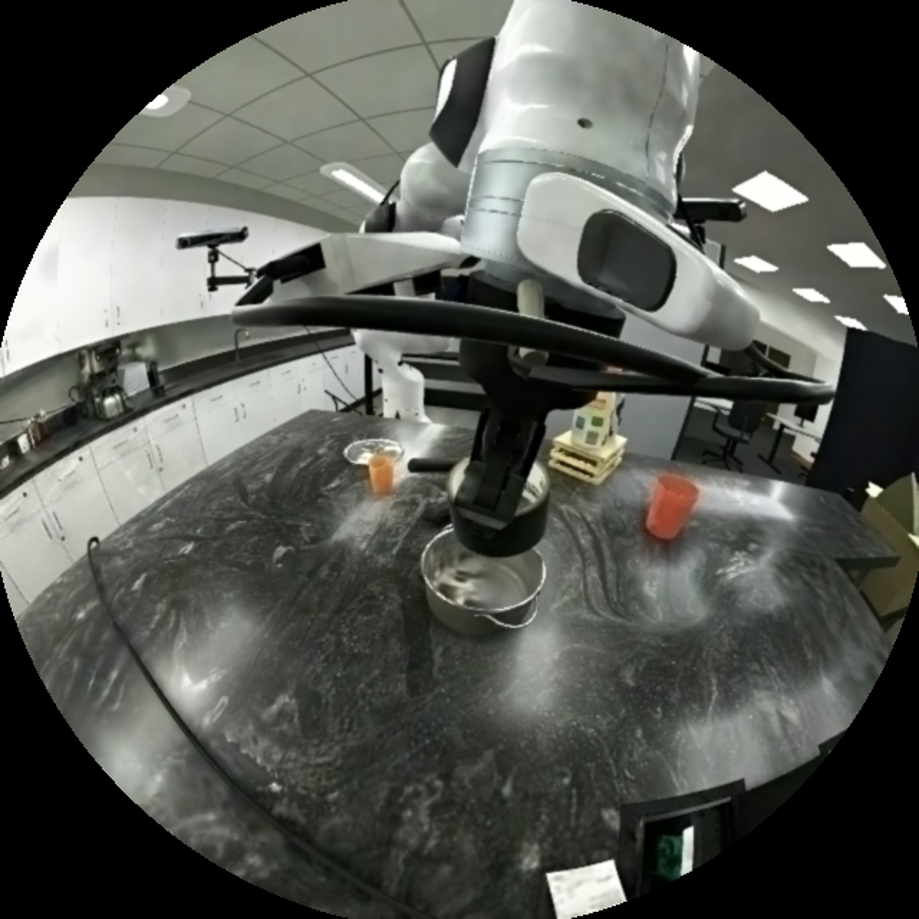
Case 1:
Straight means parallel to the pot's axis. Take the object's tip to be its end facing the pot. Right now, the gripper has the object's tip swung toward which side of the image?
Right

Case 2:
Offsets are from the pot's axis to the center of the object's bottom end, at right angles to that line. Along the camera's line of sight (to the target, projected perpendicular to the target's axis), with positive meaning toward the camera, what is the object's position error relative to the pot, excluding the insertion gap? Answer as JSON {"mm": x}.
{"mm": -11.4}

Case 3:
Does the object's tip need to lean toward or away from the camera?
It needs to lean toward the camera.

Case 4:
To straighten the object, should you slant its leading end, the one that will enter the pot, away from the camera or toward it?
toward

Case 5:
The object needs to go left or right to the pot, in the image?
Left

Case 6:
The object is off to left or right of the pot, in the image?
Right

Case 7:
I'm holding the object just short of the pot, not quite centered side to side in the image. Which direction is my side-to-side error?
Rightward.
